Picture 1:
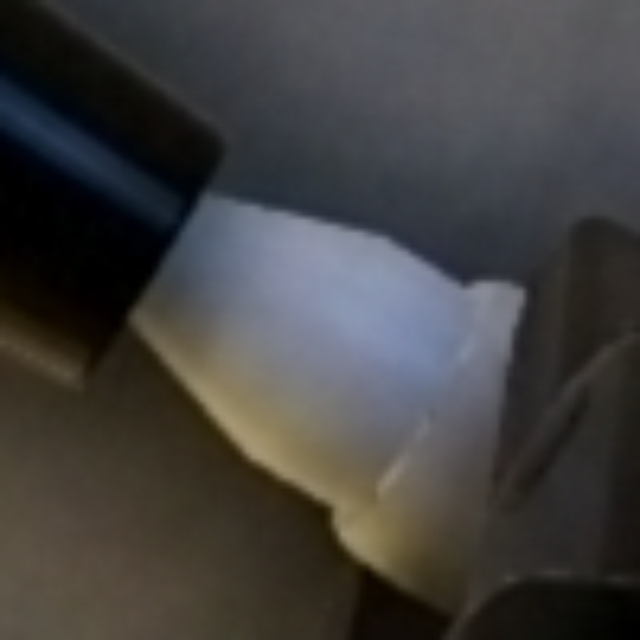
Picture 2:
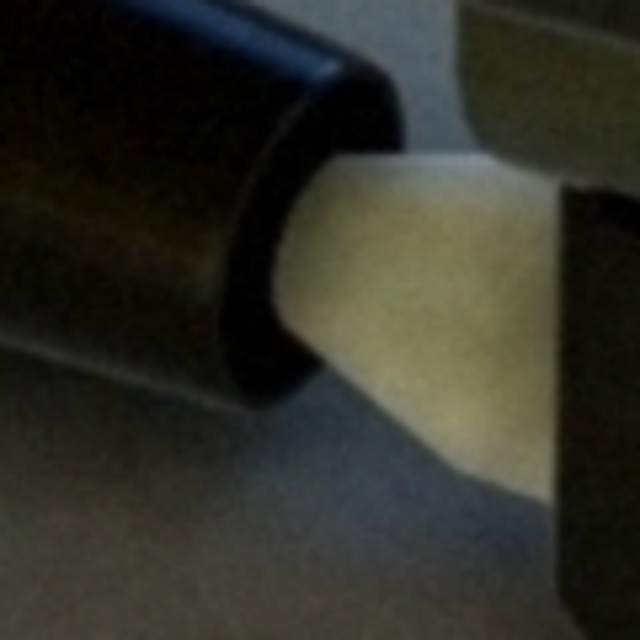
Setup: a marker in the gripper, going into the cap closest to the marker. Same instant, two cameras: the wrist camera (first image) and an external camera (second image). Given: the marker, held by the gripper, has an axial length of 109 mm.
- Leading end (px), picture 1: (164, 254)
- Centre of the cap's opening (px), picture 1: (153, 262)
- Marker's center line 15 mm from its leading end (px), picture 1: (390, 392)
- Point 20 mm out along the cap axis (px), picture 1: (452, 446)
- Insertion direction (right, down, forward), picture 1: [-0.80, -0.49, -0.33]
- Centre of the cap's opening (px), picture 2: (309, 236)
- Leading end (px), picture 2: (321, 241)
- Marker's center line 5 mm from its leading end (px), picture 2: (419, 277)
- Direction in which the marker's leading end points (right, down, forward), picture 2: [-0.86, -0.31, 0.41]
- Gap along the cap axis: 0.3 mm
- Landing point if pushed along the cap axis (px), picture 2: (316, 239)
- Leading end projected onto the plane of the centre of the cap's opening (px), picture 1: (160, 251)
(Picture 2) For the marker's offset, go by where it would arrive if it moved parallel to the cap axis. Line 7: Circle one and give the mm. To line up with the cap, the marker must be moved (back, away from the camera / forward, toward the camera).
Forward, toward the camera, 0.7 mm
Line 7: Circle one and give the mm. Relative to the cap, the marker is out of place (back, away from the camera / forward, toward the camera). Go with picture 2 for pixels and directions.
Back, away from the camera, 0.7 mm
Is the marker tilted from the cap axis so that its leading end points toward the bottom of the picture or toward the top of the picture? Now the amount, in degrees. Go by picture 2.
Down, 1 deg
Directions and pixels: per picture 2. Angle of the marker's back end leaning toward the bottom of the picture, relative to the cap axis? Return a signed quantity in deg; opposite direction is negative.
-1
